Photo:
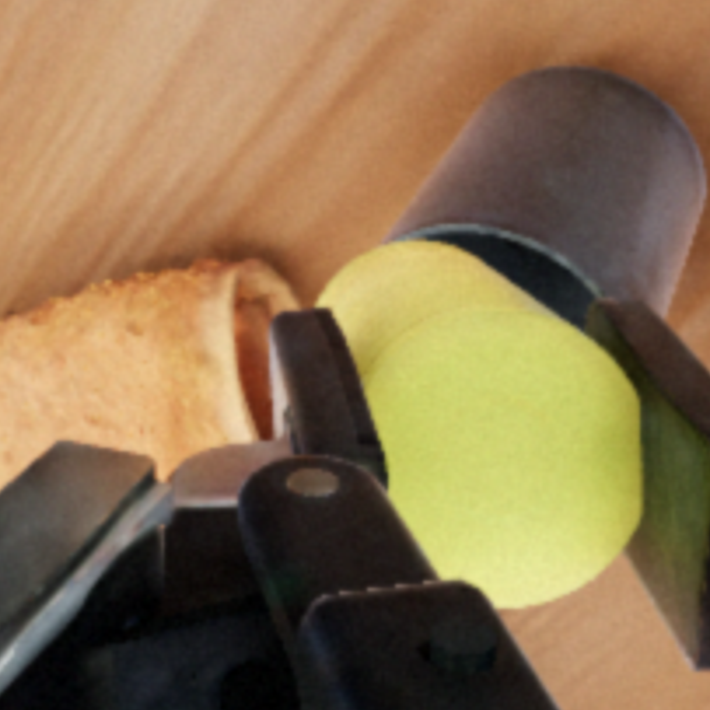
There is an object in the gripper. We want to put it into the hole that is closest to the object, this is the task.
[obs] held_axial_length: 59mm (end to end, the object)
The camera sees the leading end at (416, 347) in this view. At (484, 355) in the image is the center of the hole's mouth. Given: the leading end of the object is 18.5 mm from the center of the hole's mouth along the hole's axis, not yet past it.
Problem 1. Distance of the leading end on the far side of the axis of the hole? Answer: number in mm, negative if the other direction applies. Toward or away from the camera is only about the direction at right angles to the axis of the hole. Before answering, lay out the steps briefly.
Leading end at (416, 347), hole at (484, 355)
Gap along the axis ≈ 18.5 mm
Pushed straight in, it lands at (455, 280)
Its miss has a component of 51.3 px toward the camera
Scale that way ≈ 5.48 px/mm
Offset = 51.3 / 5.48 = 9.4 mm
So: -9.4
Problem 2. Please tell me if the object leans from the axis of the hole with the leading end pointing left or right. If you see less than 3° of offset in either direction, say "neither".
left
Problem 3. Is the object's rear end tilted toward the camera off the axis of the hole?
yes
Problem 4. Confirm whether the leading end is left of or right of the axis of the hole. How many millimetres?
left, 8.7 mm
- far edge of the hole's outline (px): (431, 447)
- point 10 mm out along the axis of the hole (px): (464, 392)
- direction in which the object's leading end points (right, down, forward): [0.07, -0.03, 1.00]
